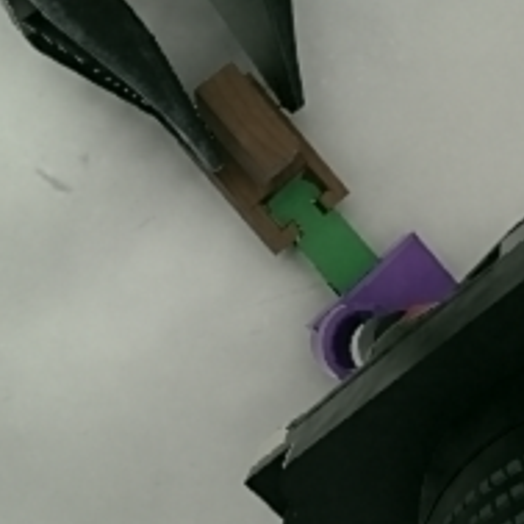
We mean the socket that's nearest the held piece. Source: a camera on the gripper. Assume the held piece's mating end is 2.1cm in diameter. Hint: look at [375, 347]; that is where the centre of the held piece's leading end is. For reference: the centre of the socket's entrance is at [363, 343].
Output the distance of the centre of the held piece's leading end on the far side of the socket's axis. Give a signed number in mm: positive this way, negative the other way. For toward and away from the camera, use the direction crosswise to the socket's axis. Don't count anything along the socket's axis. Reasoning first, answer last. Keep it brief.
Leading end at [375, 347], socket at [363, 343]
Gap along the axis ≈ 8.9 mm
Pushed straight in, it lands at [368, 346]
Its miss has a component of 5.5 px away from the camera
Scale that way ≈ 2.39 px/mm
Offset = 5.5 / 2.39 = 2.3 mm
=> 2.3

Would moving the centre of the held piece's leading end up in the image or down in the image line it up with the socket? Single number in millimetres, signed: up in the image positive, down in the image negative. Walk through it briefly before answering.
Leading end at [375, 347], socket at [363, 343]
Gap along the axis ≈ 8.9 mm
Pushed straight in, it lands at [368, 346]
Its miss has a component of 1.9 px down in the image
Scale that way ≈ 2.49 px/mm
Offset = 1.9 / 2.49 = 0.8 mm
=> 0.8

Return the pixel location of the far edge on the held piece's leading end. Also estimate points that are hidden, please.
[398, 352]

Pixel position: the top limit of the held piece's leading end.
[378, 322]

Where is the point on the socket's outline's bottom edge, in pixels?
[357, 377]

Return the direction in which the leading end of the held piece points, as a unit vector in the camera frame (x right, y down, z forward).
[-0.30, 0.11, 0.95]

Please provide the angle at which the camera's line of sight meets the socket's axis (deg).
16 degrees

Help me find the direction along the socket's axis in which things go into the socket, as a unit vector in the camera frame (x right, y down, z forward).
[-0.22, 0.06, 0.97]
